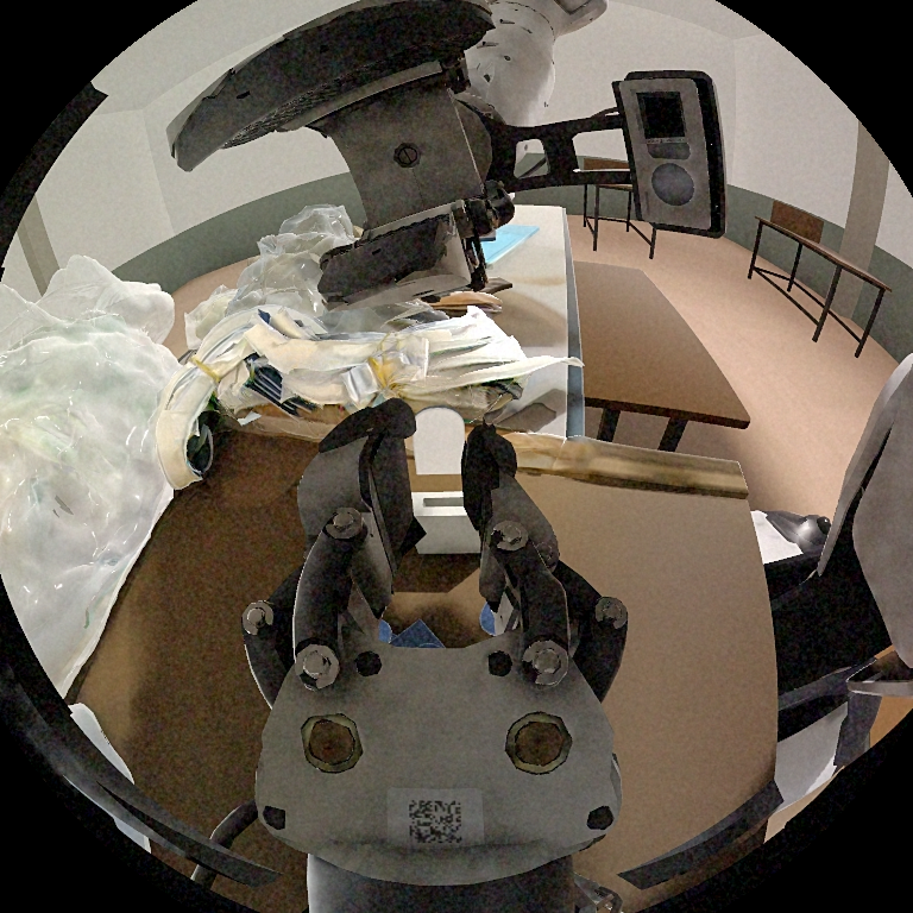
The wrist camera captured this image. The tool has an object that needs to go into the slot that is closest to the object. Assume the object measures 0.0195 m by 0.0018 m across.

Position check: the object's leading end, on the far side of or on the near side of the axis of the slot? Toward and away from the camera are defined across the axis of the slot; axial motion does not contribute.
Near side
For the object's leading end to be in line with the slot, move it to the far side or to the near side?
Far side
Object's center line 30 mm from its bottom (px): [438, 421]
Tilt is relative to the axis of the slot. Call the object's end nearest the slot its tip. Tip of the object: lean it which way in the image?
Right
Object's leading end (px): [440, 472]
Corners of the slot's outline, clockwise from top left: [423, 497], [471, 496], [471, 506], [422, 507]
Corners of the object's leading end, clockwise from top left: [416, 471], [464, 470], [464, 474], [416, 475]
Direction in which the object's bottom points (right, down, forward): [-0.01, 0.61, 0.79]
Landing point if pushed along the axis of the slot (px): [448, 511]
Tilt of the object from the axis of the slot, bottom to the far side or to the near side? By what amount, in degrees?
Far side, 6.5 degrees
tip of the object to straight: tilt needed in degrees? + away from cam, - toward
-6.5°
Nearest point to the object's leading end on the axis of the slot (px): [439, 462]
